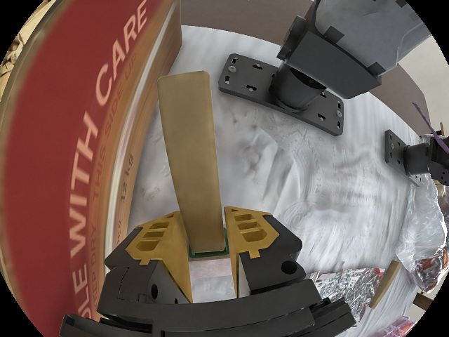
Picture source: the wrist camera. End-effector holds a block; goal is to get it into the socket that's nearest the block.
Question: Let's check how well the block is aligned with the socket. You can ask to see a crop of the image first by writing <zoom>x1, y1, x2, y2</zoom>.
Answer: <zoom>110, 120, 280, 290</zoom>
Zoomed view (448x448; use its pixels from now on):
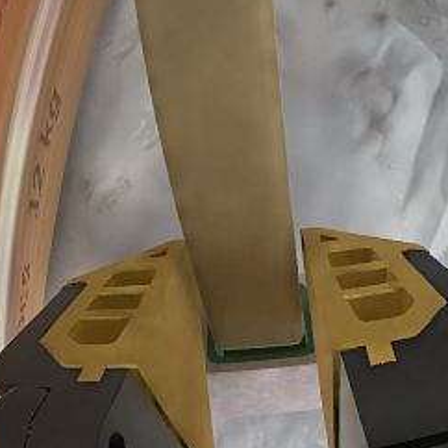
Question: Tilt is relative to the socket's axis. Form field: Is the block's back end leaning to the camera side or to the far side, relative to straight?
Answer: The back end leans 2° to the far side.
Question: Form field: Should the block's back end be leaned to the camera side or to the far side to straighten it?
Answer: The back end should be leaned 2° to the camera side.
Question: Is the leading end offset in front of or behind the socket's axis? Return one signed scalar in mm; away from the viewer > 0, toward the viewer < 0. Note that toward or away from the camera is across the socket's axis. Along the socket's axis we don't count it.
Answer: -3.9
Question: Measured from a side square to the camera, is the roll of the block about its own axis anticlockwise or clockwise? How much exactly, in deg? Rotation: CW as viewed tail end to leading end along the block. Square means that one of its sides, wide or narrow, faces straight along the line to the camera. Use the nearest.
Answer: 7° clockwise
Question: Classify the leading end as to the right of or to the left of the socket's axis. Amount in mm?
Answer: 0.1 mm right
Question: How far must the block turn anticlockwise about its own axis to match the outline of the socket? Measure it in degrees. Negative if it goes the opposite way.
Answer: 2
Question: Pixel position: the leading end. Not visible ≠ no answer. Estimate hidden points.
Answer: (259, 320)
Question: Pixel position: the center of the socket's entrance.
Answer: (259, 321)
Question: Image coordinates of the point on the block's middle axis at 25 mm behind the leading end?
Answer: (248, 260)
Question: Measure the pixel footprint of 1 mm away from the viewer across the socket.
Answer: 2.4
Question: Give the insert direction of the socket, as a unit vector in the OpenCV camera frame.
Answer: [0.06, 0.89, 0.44]
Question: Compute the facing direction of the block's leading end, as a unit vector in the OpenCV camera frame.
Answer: [0.07, 0.90, 0.42]
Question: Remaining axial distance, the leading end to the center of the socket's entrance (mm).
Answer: 5.1 mm
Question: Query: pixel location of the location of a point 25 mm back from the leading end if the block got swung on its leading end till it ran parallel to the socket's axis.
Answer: (248, 262)
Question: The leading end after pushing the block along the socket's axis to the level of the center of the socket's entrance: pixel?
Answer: (261, 330)
